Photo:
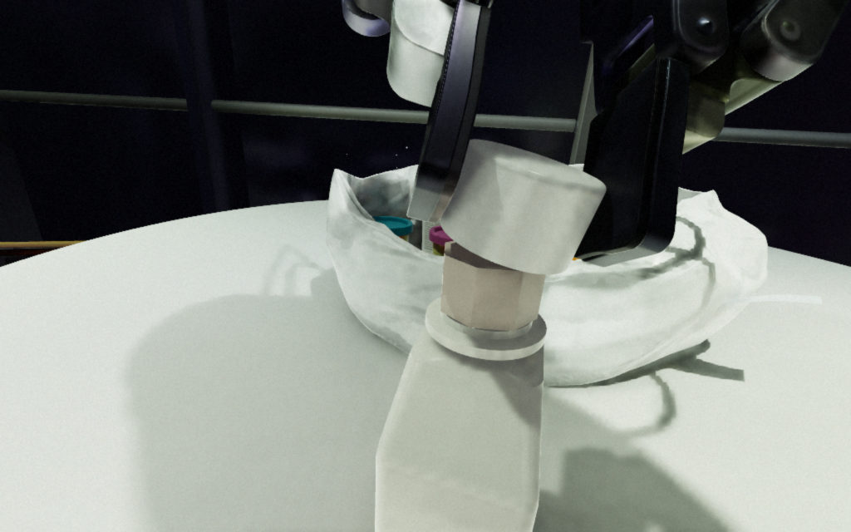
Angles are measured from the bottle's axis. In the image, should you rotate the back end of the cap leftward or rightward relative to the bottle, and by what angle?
Leftward, 13°
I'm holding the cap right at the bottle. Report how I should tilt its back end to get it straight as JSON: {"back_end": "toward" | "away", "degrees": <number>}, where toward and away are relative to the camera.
{"back_end": "away", "degrees": 5}
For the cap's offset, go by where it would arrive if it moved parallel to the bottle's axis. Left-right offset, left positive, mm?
-1.9 mm
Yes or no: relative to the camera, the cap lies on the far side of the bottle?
No
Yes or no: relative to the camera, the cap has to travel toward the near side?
No
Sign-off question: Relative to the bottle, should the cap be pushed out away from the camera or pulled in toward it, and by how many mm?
Out away from the camera, 2.2 mm
